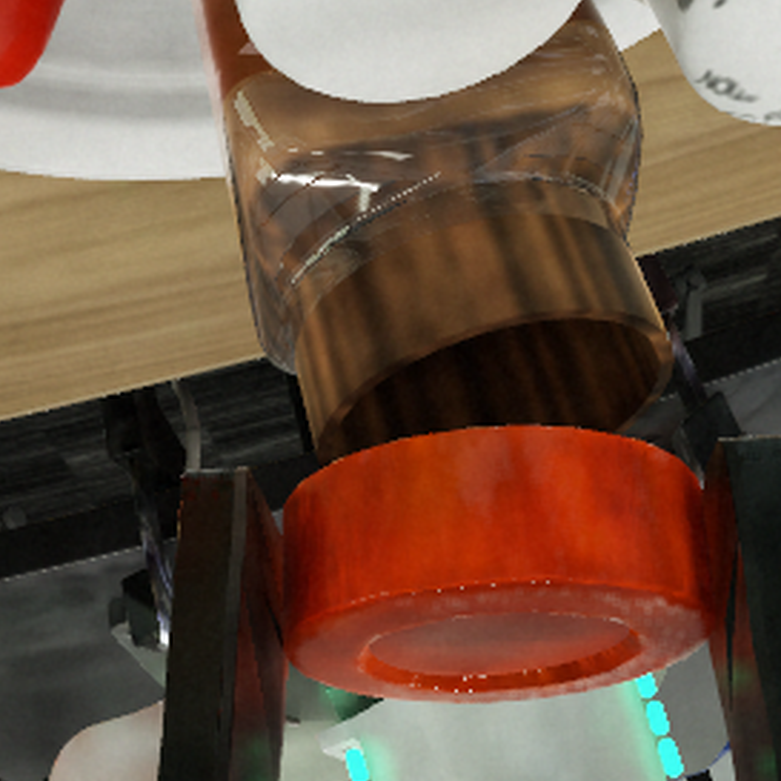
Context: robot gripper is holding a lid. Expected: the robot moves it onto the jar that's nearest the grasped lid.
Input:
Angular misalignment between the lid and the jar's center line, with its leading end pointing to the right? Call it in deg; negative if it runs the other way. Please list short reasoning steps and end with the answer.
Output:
Leading end at [492, 517]
10 mm back along its center line: [497, 606]
If it were straight, that would be at [520, 602]
The difference has a component of 22.2 px to the left
At about 9.88 px/mm, that's 22.2 / 9.88 = 2.2 mm
Its rear end leans asin(2.2 / 10) = 13° that way, so its leading end points to the right
=> +13
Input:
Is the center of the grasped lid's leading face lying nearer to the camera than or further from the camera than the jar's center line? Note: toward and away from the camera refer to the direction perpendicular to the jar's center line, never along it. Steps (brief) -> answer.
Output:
Leading end at [492, 517], jar at [500, 417]
Gap along the axis ≈ 5.5 mm
Pushed straight on, it lands at [478, 471]
Its miss has a component of 44.6 px further from the camera
Scale that way ≈ 3.99 px/mm
Offset = 44.6 / 3.99 = 11.2 mm
=> Further
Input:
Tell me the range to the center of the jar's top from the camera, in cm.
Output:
12.5 cm
